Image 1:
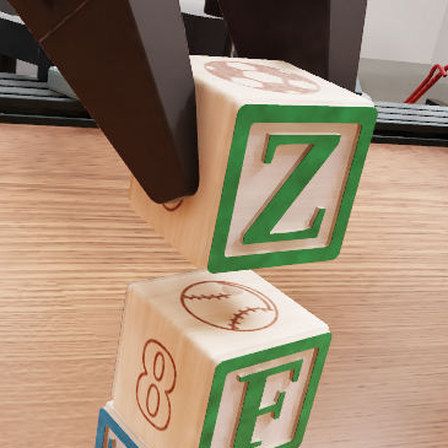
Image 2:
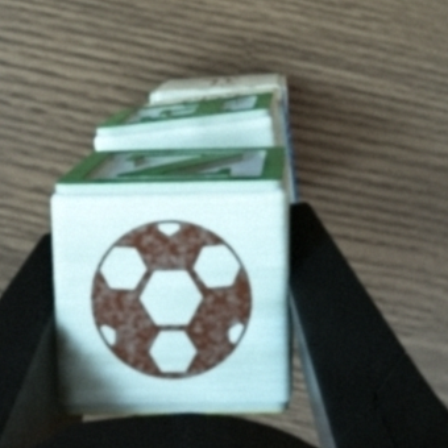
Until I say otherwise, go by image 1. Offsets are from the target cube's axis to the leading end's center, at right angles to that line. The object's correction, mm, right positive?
2.5 mm
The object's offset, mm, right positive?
-2.5 mm
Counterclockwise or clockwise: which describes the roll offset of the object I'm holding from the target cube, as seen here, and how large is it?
Clockwise, 5°.
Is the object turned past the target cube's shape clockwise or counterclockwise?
clockwise
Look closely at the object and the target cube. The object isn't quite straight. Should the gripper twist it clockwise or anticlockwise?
anticlockwise
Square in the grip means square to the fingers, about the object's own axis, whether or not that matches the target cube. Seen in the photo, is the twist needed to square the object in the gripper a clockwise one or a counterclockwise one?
It's a counterclockwise twist.
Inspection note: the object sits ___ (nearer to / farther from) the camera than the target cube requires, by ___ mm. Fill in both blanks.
Farther from, 1.7 mm
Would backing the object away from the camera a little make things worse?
Yes
